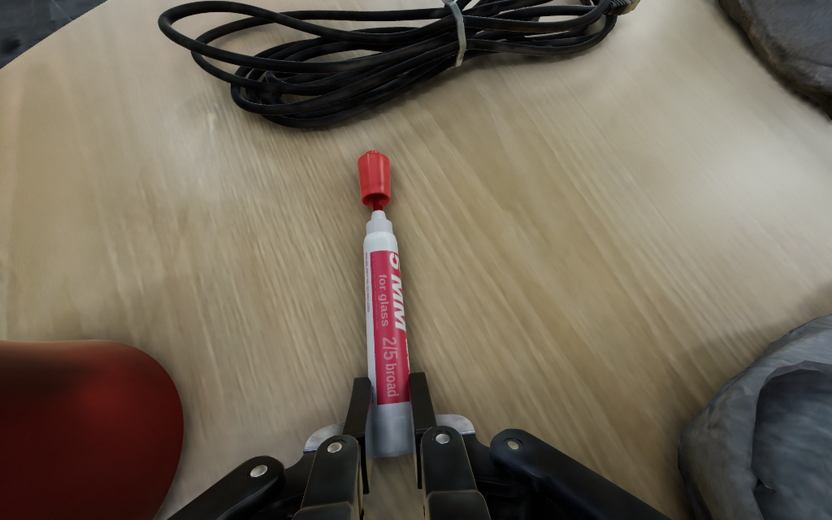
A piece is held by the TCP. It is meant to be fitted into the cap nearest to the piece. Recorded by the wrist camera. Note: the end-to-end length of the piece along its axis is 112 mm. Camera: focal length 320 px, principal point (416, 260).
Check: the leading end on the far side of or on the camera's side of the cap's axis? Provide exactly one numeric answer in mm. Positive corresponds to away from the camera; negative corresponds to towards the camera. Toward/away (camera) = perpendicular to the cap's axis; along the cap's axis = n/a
-2
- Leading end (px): (376, 202)
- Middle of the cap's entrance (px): (375, 200)
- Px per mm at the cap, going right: 1.9
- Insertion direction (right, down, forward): [-0.10, -0.93, 0.36]
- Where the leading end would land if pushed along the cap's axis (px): (376, 197)
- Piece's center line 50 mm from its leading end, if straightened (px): (382, 296)
